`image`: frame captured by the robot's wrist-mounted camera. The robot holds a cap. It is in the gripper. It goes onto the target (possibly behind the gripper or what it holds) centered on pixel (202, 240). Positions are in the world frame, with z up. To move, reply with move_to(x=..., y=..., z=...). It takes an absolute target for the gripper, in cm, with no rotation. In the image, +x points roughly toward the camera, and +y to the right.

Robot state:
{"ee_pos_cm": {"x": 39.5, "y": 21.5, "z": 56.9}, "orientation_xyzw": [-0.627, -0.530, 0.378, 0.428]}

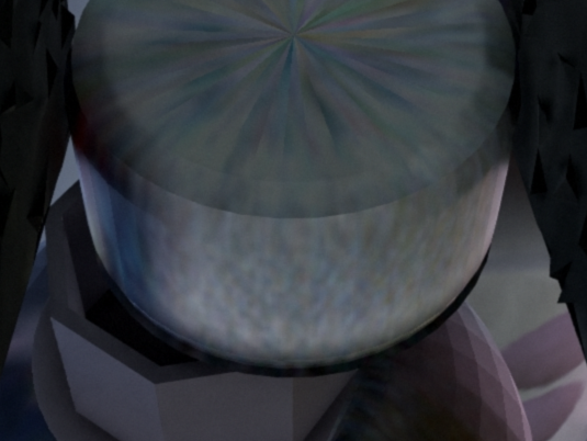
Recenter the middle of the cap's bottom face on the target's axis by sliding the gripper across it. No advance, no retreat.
move_to(x=39.6, y=20.8, z=56.9)
